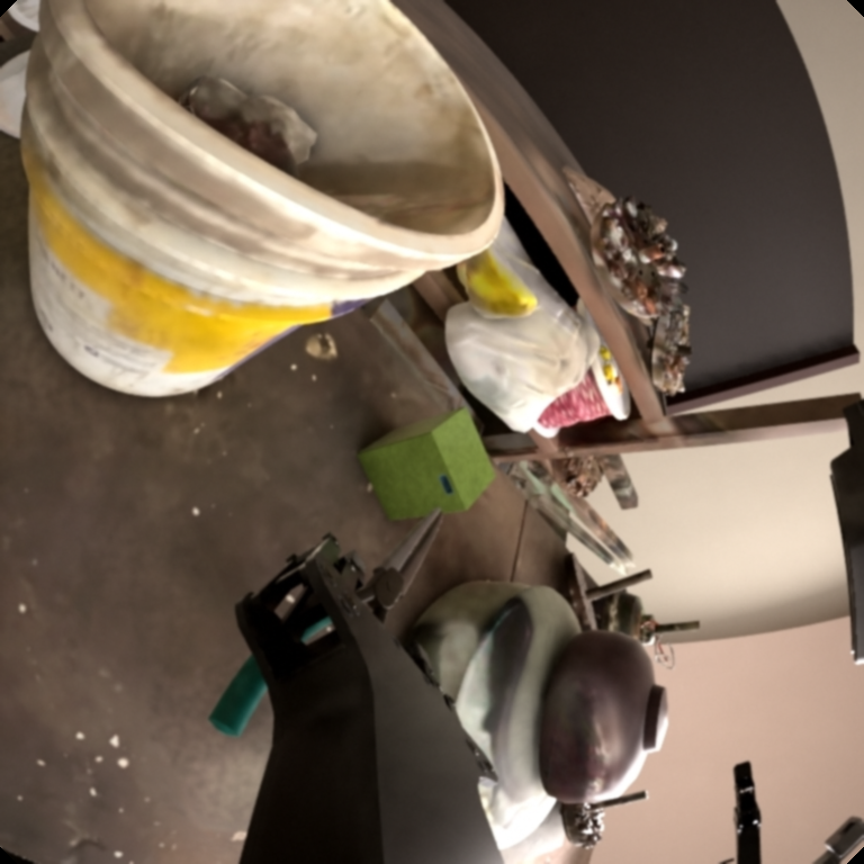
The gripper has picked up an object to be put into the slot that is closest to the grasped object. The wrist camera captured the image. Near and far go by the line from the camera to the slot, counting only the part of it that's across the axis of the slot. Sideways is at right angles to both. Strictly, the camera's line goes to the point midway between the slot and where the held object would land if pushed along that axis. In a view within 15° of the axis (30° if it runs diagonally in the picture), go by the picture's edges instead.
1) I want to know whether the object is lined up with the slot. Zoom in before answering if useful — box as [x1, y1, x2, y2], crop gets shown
[390, 430, 510, 550]
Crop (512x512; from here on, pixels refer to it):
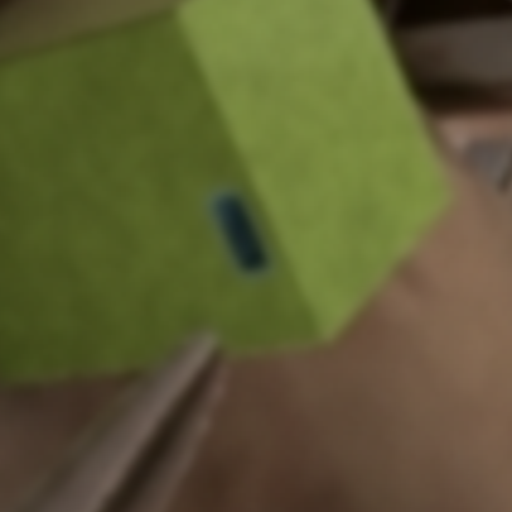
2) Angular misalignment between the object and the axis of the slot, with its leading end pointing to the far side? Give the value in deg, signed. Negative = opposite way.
14.0
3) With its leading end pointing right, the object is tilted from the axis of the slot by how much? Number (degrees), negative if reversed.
-4.5
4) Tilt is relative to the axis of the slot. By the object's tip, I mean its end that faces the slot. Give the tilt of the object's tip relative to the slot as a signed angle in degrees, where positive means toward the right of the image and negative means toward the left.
-4.5°
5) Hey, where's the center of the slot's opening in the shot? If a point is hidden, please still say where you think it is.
(240, 234)
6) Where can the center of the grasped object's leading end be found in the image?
(214, 344)
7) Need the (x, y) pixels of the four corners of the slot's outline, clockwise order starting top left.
(207, 199), (238, 193), (272, 268), (242, 273)
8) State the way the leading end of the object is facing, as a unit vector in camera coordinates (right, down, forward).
[0.32, -0.27, 0.91]
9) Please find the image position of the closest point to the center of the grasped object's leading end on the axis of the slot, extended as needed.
(154, 316)
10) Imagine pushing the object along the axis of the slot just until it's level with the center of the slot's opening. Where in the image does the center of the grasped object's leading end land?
(296, 259)
